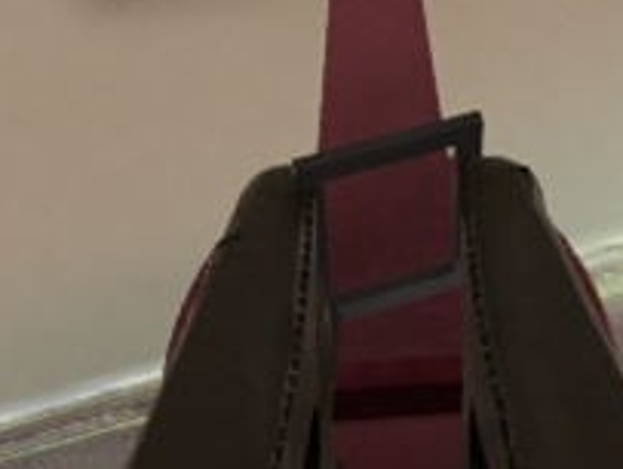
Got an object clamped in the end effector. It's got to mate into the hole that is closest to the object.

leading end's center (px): [393, 299]
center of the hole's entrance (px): [392, 388]
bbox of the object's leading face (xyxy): [304, 268, 479, 332]
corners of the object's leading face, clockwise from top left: [304, 319], [475, 268], [479, 280], [307, 332]
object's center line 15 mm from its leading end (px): [390, 176]
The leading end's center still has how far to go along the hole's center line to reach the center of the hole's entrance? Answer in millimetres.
Unclear from nearly end-on: probably 12 to 26 mm. A side view would help.
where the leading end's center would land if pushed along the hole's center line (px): [393, 364]
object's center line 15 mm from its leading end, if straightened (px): [392, 242]
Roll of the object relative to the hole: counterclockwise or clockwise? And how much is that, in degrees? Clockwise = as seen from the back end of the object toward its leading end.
counterclockwise, 13°
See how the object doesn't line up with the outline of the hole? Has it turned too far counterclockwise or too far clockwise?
counterclockwise
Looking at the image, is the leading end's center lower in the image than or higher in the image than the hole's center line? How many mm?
higher, 1.9 mm
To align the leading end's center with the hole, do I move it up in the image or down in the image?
down
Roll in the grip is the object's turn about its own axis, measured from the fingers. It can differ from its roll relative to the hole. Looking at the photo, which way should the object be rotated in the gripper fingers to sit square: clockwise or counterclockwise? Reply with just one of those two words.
clockwise
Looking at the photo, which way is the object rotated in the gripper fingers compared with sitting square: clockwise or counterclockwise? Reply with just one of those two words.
counterclockwise
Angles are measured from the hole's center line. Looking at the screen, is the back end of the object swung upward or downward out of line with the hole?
upward
